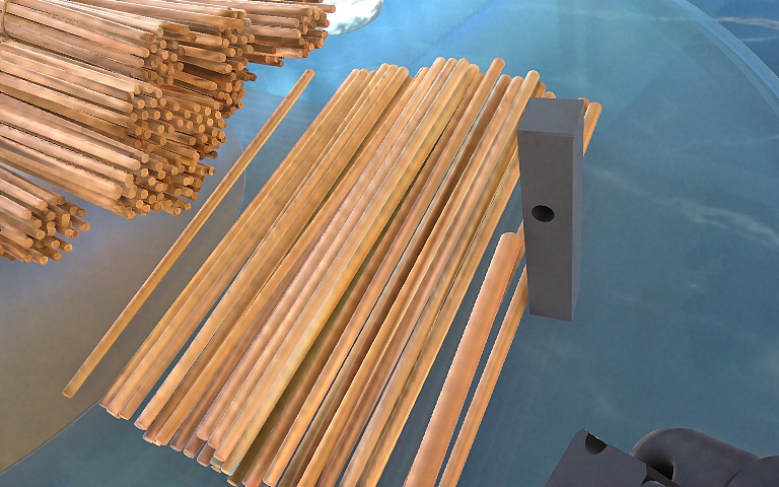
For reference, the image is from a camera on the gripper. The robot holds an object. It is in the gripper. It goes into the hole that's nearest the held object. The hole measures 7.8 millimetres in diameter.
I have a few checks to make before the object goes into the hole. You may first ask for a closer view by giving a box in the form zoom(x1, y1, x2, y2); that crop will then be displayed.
zoom(450, 190, 590, 330)
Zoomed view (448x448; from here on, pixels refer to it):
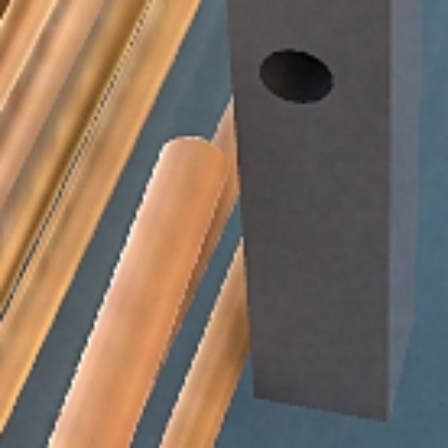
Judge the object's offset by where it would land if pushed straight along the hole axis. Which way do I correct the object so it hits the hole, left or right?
right
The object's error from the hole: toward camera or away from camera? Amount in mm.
Away from camera, 2.1 mm.
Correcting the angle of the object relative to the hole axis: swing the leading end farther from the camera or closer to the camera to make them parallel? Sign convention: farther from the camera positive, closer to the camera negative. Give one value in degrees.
0
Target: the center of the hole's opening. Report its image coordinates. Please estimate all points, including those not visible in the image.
(296, 76)
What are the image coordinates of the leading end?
(196, 158)
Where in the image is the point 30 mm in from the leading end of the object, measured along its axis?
(112, 382)
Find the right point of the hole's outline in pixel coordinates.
(332, 88)
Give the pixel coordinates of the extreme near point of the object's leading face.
(203, 136)
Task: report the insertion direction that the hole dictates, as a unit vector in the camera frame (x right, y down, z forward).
[0.37, -0.72, 0.59]
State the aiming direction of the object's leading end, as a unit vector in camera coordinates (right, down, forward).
[0.38, -0.71, 0.59]
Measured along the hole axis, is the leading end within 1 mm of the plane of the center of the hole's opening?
no
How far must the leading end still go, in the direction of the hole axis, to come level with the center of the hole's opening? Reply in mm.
13.4 mm
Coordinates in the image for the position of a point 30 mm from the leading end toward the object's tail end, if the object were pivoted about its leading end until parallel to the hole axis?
(116, 384)
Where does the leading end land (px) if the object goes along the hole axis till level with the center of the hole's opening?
(227, 69)
